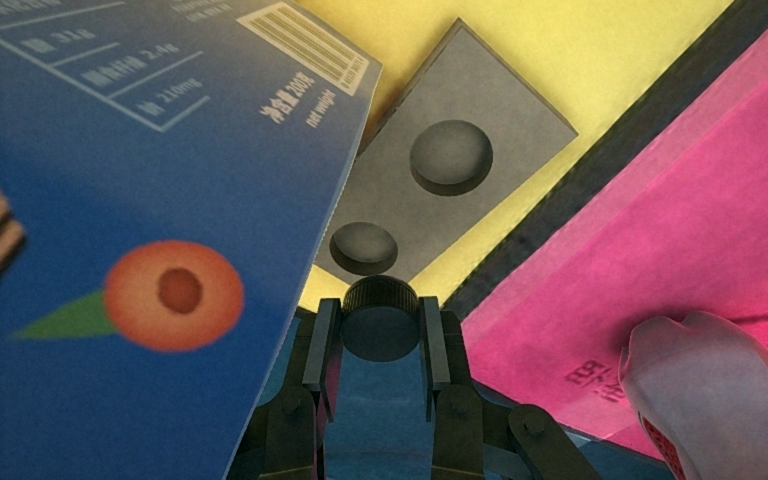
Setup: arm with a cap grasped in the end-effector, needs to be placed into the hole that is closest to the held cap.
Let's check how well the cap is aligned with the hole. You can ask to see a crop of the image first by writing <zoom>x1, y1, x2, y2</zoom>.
<zoom>270, 220, 460, 410</zoom>
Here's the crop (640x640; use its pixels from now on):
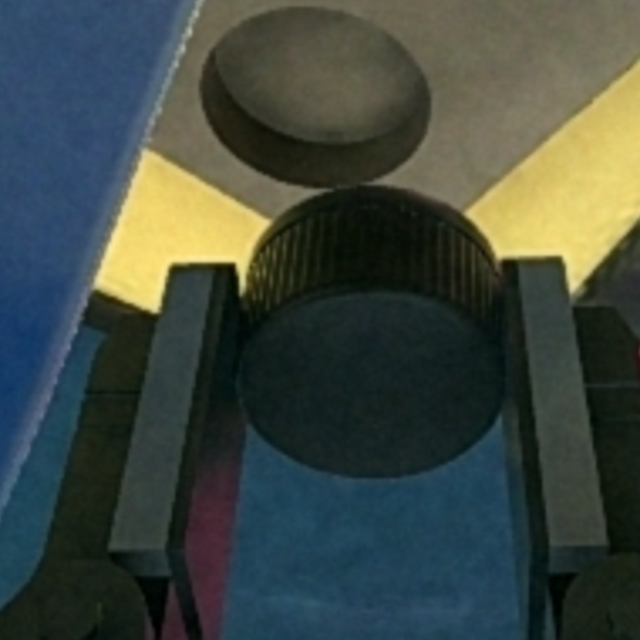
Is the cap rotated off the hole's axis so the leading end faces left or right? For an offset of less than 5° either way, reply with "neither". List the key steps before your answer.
Leading end at (373,284)
10 mm back along its center line: (371,344)
If it were straight, that would be at (365,350)
The difference has a component of 4.7 px right
At about 8.92 px/mm, that's 4.7 / 8.92 = 0.5 mm
Its back end leans asin(0.5 / 10) = 3° that way, so its leading end points left
Answer: neither
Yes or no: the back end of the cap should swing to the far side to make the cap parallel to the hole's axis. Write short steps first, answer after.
If it were straight, the cap would be seen about 47° from end-on
It's seen about 41° from end-on
Its back end leans 47 - 41 = 6° to the near side, so its leading end points to the far side
Answer: yes
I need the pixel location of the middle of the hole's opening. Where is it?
(314,102)
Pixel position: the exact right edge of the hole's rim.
(429,121)
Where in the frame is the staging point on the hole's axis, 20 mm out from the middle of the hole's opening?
(294,201)
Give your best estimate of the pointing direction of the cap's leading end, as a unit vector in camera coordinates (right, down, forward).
[0.02, -0.53, 0.85]
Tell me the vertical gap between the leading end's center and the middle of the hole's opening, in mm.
33.1
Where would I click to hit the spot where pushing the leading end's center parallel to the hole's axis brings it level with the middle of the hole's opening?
(396,108)
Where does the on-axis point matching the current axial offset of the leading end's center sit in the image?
(279,276)
